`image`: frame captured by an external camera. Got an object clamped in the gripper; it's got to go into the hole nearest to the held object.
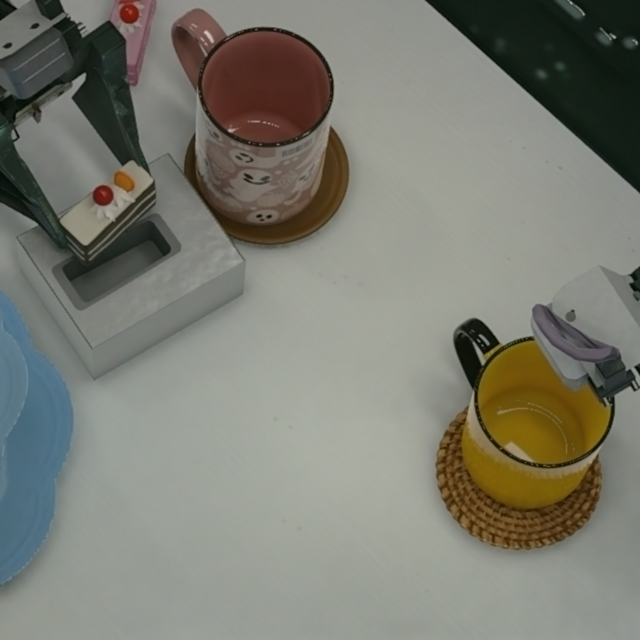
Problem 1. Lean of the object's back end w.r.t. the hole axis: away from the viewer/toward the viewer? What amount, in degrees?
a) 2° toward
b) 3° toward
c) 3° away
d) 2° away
a
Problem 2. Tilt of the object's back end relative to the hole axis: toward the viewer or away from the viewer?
toward
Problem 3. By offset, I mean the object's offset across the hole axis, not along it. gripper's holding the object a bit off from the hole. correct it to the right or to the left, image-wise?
to the right
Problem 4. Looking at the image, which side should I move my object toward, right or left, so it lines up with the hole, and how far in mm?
Right, 4.5 mm
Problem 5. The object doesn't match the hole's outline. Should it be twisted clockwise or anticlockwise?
clockwise
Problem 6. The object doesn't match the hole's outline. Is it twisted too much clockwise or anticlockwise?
anticlockwise
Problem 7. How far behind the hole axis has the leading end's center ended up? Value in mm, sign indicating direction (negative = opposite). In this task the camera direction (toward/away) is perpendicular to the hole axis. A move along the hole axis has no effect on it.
23.8
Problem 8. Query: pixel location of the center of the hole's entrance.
(117, 260)
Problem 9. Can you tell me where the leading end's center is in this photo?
(109, 223)
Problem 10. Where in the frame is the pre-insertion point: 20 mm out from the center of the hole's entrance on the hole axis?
(116, 246)
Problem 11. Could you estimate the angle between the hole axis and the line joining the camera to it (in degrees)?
25°
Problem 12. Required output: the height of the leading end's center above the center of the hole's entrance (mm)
6.1 mm
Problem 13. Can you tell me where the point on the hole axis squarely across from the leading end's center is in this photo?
(117, 256)
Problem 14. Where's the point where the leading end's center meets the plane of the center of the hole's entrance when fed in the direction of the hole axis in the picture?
(109, 227)
